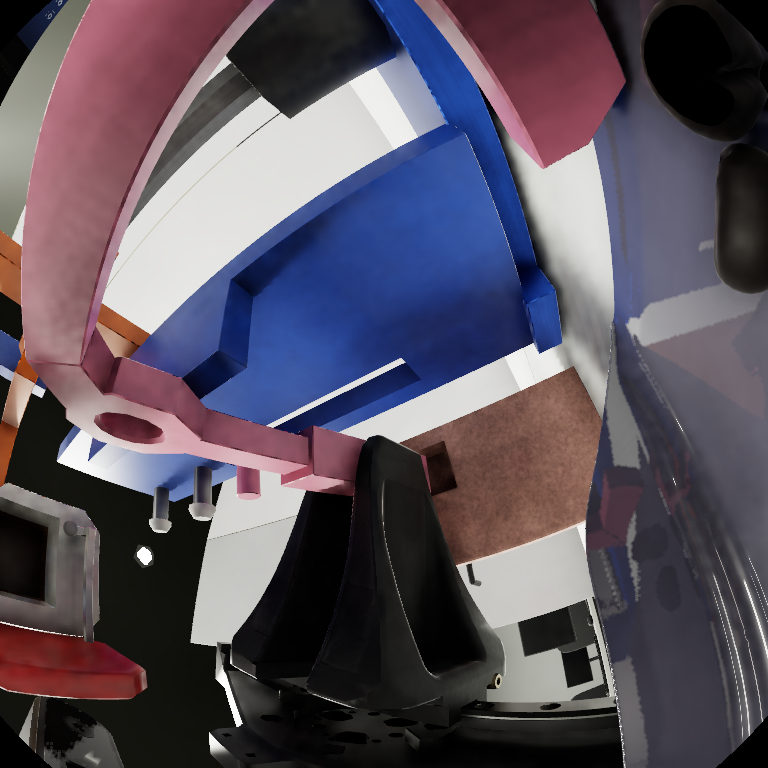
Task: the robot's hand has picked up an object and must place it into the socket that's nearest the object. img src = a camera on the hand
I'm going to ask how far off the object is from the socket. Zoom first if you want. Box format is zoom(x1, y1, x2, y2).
zoom(290, 350, 530, 590)
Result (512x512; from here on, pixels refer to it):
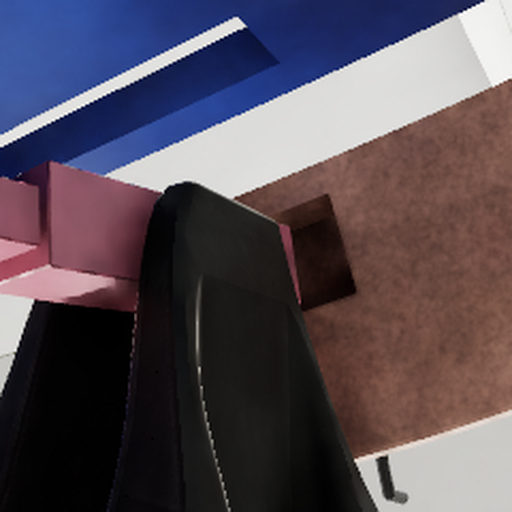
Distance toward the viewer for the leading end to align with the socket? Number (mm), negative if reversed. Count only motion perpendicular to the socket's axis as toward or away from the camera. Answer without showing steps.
+1.6
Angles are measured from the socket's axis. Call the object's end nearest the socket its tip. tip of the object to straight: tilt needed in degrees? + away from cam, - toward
+10°
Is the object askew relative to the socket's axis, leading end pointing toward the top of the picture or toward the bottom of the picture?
Up
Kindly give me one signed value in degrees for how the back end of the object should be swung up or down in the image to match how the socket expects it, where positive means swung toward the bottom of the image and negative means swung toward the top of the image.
-10°
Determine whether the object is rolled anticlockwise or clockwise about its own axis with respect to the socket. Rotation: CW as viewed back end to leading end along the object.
Clockwise
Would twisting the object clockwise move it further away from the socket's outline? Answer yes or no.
Yes
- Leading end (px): x=259, y=275
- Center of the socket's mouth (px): x=288, y=262
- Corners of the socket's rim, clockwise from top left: x=225, y=233, x=328, y=192, x=357, y=292, x=246, y=330
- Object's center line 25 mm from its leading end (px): x=159, y=257
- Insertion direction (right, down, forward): [0.48, 0.42, 0.77]
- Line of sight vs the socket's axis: 26°
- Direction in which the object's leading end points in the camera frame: [0.67, 0.30, 0.68]
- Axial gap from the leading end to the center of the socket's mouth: 4.8 mm
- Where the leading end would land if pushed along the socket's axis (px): x=270, y=280
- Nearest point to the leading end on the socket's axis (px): x=277, y=256
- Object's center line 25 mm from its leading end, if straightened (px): x=189, y=243
